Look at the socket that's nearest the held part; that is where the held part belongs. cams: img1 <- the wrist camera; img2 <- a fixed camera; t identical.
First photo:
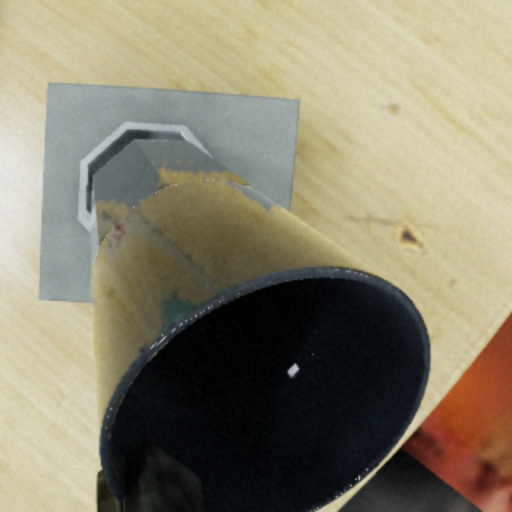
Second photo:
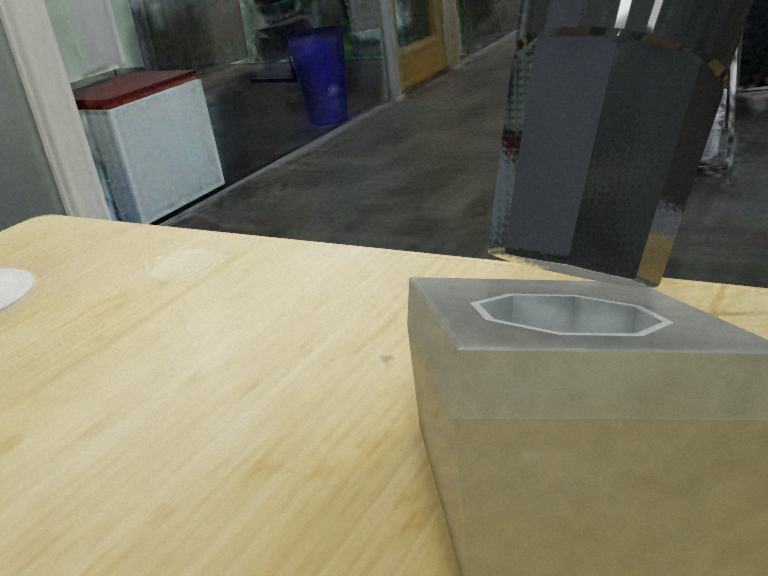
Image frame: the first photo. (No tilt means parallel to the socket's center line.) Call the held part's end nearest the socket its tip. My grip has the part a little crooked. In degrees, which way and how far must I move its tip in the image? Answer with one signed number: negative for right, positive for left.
-8°

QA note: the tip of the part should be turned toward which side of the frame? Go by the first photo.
Right

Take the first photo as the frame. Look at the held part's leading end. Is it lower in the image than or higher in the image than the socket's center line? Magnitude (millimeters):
0.3 mm higher

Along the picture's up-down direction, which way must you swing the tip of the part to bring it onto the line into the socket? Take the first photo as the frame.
Downward

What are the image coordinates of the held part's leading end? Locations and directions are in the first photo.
(154, 199)

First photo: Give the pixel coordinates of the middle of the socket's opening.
(150, 194)

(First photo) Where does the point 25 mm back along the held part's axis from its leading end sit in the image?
(169, 226)

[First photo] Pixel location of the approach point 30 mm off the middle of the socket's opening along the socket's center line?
(157, 209)

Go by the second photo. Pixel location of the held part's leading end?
(570, 271)

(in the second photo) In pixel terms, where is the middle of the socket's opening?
(568, 312)

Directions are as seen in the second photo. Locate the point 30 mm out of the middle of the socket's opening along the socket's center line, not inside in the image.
(576, 218)

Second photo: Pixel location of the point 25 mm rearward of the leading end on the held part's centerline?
(587, 193)

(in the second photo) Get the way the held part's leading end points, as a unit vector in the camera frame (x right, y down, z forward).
[-0.22, 0.98, 0.01]

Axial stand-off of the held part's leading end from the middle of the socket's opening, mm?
13.3 mm

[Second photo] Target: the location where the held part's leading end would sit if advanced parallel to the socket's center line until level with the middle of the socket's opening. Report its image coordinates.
(566, 312)

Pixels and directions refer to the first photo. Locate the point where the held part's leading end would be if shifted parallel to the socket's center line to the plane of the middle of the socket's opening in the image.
(152, 194)
